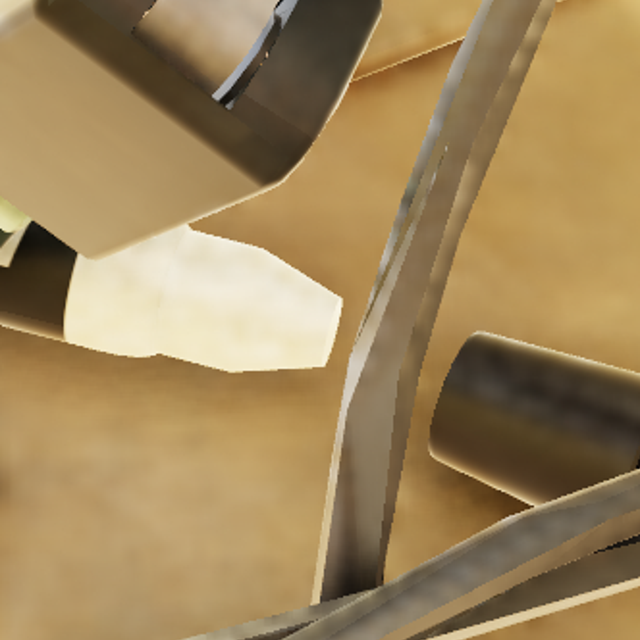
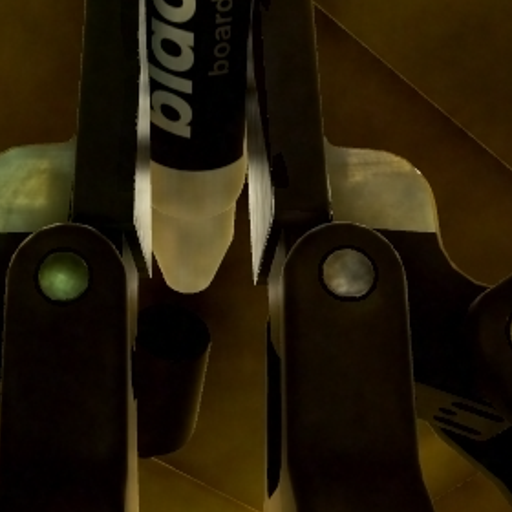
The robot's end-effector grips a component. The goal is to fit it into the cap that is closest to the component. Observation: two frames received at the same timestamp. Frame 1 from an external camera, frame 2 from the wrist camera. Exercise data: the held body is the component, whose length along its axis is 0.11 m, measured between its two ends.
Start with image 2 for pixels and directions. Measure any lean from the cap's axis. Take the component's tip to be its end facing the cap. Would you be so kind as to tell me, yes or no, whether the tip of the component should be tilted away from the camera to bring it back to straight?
No

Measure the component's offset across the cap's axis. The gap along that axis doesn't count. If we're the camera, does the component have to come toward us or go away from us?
away from us

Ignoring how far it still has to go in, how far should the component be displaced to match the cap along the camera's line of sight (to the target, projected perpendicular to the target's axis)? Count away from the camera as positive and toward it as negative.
+2 mm

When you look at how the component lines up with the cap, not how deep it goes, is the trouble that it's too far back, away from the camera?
No

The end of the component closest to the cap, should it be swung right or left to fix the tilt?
It should be swung left.
